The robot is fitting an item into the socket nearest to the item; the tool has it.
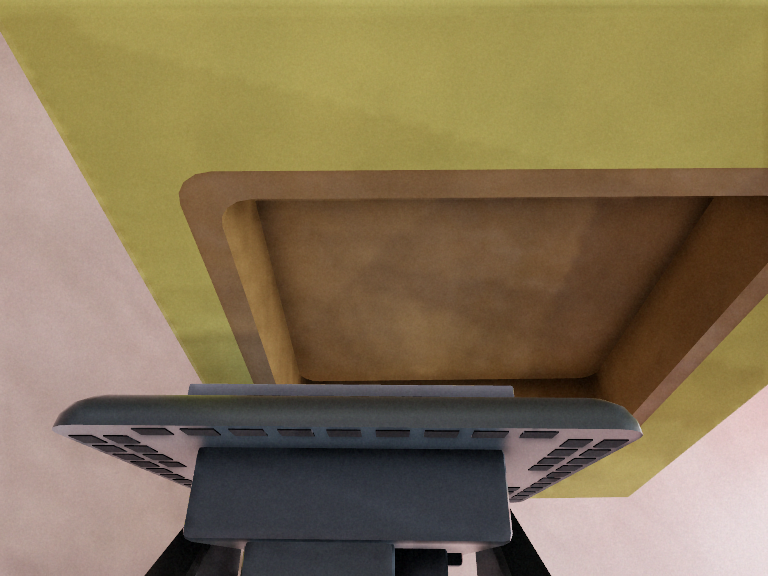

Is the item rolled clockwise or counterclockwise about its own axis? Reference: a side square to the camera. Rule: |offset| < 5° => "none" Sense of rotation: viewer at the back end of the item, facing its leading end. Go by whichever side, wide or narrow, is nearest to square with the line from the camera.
none

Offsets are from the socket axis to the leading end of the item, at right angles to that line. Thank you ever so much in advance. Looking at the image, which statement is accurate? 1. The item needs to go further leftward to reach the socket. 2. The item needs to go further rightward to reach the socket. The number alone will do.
2

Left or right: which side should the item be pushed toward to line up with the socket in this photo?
right

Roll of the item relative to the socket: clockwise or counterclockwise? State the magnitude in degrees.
1° counterclockwise

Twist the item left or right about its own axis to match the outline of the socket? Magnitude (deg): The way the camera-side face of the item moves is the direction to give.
1° right

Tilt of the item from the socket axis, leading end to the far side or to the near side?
Near side

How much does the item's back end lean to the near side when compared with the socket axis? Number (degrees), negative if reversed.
-9

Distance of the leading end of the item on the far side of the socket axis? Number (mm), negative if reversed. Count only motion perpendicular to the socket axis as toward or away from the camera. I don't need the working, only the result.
14

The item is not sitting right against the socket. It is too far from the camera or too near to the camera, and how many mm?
Too far from the camera, by 14 mm.

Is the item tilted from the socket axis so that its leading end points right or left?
Right

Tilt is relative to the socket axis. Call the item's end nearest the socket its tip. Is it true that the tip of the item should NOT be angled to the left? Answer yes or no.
no

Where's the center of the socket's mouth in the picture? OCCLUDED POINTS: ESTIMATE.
(477, 357)

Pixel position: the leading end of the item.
(361, 432)

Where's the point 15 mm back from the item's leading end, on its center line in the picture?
(358, 509)

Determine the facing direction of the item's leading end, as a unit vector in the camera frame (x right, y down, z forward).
[0.01, -0.87, 0.49]

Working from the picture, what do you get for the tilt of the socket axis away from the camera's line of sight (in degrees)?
60

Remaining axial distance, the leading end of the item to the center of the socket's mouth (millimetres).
8 mm

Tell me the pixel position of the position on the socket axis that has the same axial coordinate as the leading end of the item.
(483, 396)

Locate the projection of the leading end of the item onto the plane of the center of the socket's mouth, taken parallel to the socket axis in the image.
(361, 395)
